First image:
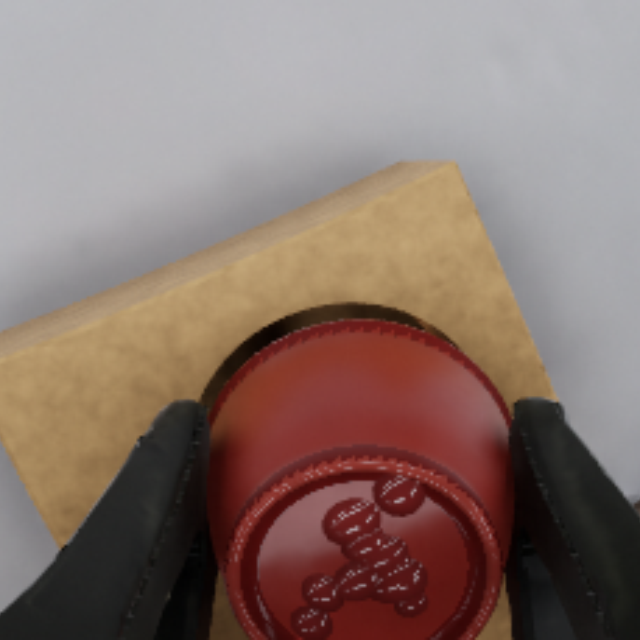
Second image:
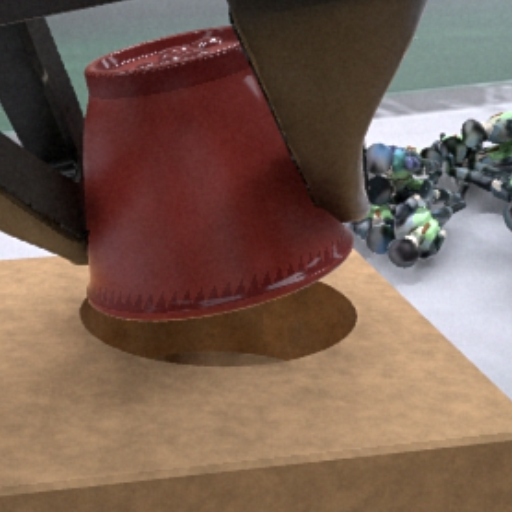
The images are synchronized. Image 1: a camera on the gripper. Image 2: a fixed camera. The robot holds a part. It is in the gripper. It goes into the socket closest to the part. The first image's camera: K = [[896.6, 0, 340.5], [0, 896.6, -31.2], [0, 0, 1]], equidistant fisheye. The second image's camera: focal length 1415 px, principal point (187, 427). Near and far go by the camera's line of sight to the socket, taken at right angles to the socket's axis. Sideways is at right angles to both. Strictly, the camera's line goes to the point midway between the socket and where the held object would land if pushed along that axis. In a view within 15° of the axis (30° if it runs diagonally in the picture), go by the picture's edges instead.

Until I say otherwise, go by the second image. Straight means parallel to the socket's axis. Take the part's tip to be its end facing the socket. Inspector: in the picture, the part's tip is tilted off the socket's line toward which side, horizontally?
Right

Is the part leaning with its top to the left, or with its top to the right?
Top to the left

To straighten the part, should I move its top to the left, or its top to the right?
Top to the right

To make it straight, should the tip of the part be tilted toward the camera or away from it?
The tip should be tilted 2° away from the camera.

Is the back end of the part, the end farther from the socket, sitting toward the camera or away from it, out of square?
Away from it
